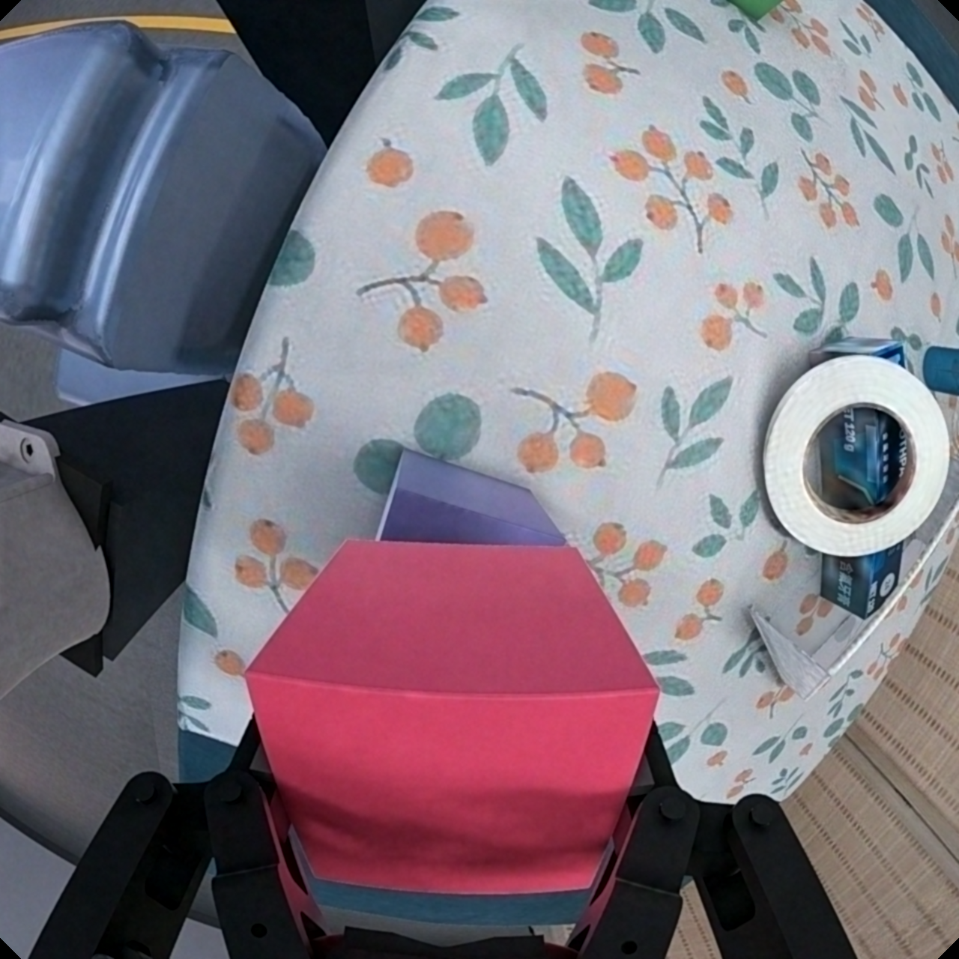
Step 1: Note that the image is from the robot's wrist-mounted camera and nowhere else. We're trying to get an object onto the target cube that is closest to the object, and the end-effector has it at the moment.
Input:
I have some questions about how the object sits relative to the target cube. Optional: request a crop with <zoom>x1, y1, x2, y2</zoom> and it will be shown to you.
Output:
<zoom>180, 310, 760, 890</zoom>
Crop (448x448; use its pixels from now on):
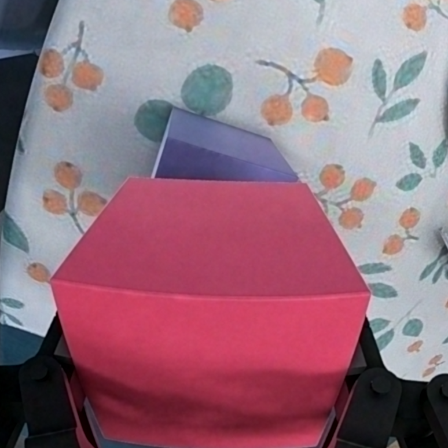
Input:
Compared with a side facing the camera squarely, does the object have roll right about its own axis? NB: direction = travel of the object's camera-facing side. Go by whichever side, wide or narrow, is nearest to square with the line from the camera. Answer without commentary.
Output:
No
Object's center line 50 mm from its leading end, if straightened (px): [227, 350]
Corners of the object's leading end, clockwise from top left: [128, 176], [307, 182], [289, 319], [140, 314]
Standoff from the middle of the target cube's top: 41.2 mm
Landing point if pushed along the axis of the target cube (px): [210, 211]
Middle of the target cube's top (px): [212, 218]
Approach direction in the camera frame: [-0.11, -0.27, 0.96]
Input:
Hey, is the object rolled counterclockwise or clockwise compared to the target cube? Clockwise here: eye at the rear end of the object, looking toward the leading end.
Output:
Counterclockwise
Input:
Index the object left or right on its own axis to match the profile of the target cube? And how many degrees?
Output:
Right, 18°
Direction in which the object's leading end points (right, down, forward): [-0.01, -0.21, 0.98]
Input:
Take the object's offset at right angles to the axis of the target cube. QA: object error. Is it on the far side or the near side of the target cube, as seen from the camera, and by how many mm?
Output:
Near side, 4.1 mm
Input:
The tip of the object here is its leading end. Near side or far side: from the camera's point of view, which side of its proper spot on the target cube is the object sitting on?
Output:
Near side
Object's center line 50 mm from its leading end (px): [210, 344]
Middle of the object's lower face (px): [215, 258]
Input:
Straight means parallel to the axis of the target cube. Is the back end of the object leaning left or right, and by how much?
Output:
Left, 5°
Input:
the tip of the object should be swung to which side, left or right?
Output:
left
